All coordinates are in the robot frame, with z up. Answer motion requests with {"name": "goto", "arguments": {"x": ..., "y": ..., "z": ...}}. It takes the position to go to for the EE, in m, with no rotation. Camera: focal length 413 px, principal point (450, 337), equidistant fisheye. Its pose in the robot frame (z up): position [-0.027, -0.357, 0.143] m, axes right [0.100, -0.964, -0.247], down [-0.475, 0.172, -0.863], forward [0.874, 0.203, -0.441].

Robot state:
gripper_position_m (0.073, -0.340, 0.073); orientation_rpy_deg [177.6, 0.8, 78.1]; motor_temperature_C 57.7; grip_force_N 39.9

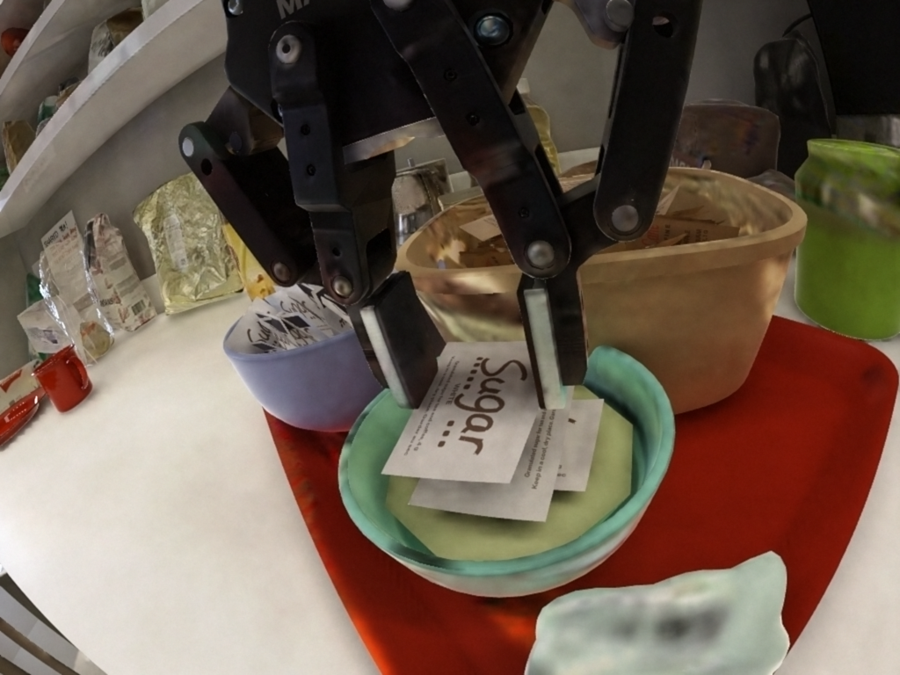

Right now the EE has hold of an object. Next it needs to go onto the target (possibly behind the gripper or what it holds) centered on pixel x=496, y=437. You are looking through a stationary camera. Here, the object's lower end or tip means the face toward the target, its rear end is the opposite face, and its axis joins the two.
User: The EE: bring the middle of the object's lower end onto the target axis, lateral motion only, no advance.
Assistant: {"name": "goto", "arguments": {"x": 0.075, "y": -0.342, "z": 0.073}}
